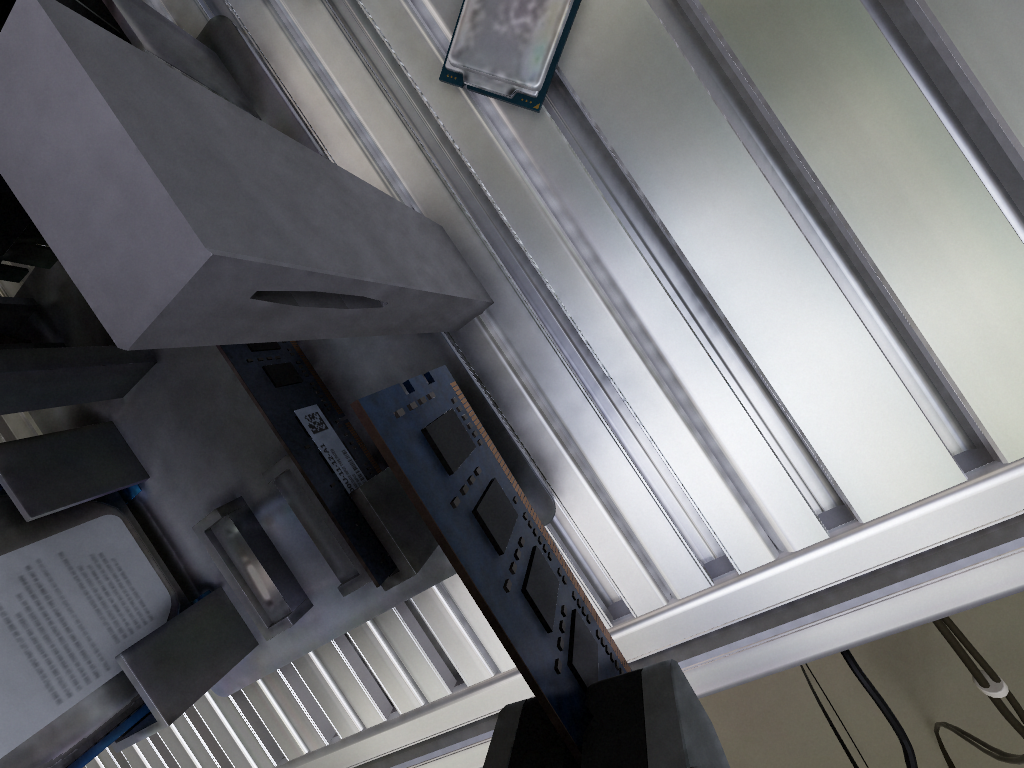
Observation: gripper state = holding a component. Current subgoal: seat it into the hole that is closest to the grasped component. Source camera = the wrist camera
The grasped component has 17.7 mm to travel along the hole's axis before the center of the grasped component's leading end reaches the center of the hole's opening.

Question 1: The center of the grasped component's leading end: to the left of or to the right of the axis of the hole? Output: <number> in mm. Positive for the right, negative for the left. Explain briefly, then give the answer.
Leading end at (408, 380), hole at (334, 301)
Gap along the axis ≈ 17.7 mm
Pushed straight in, it lands at (348, 292)
Its miss has a component of 16.2 px to the right
Scale that way ≈ 6.18 px/mm
Offset = 16.2 / 6.18 = 2.6 mm
Answer: 2.6
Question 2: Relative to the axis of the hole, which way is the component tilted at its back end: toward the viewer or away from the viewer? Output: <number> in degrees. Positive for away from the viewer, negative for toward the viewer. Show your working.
Leading end at (408, 380)
50 mm back along its center line: (559, 623)
If it were straight, that would be at (576, 628)
The difference has a component of 13.9 px away from the viewer
At about 3.41 px/mm, that's 13.9 / 3.41 = 4.1 mm
Its back end leans asin(4.1 / 50) = 5° that way, so its leading end points toward the viewer
Answer: 5
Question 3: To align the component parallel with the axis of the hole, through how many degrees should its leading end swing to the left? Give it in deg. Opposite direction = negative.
2
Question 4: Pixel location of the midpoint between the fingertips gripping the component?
(606, 708)
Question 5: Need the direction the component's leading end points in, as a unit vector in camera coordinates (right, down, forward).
[-0.51, -0.86, -0.06]
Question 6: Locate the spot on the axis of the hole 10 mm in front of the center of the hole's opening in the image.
(368, 350)
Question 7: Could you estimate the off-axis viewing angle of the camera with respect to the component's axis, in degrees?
85°
